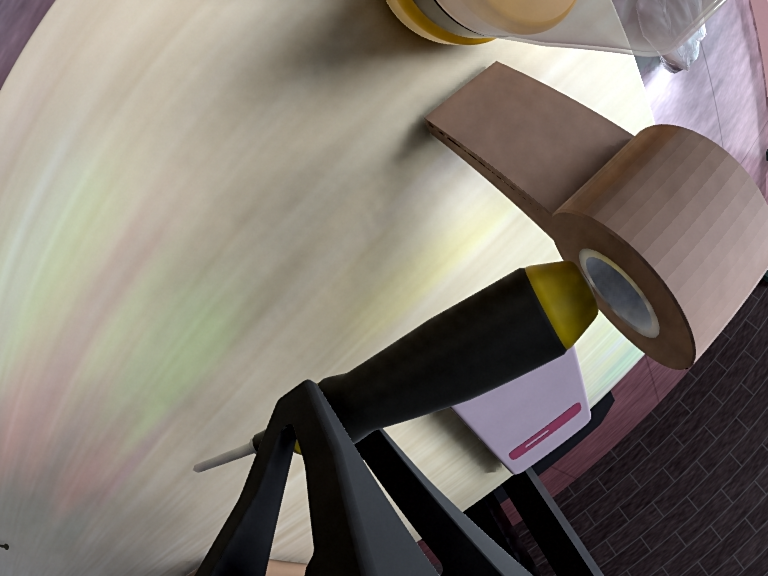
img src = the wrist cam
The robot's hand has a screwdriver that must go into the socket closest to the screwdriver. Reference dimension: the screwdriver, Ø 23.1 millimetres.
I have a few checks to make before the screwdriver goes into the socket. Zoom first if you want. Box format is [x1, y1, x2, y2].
[290, 70, 750, 530]
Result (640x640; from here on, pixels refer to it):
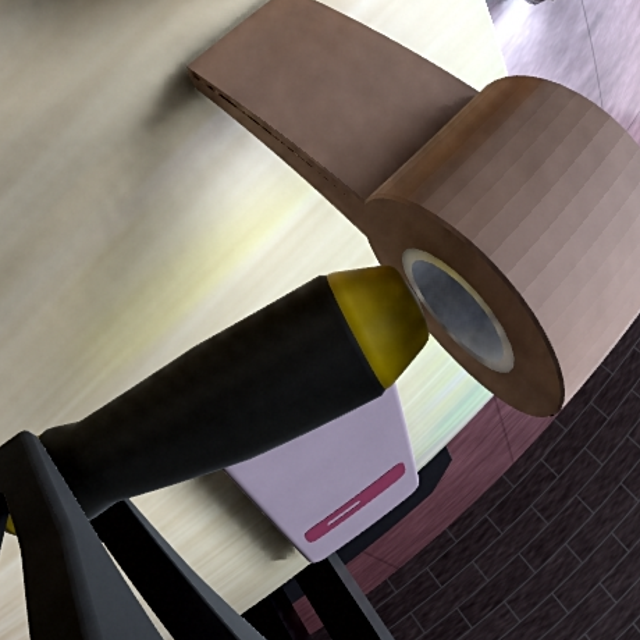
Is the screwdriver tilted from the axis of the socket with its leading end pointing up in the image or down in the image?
Down
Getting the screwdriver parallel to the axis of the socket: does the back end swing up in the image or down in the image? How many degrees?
Down, 14°
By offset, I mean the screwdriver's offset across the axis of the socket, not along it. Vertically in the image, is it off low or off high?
High
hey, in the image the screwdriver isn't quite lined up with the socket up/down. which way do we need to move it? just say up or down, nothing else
down
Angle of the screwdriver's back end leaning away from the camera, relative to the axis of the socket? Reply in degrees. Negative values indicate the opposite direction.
12
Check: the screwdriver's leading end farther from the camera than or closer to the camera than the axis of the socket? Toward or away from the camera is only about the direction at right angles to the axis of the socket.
Closer
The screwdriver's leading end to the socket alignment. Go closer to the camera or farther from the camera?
Farther
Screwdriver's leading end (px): [417, 297]
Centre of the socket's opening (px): [456, 311]
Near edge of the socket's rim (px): [473, 297]
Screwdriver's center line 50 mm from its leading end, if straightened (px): [191, 490]
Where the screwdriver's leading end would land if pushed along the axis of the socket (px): [441, 274]
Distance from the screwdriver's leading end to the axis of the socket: 10.1 mm
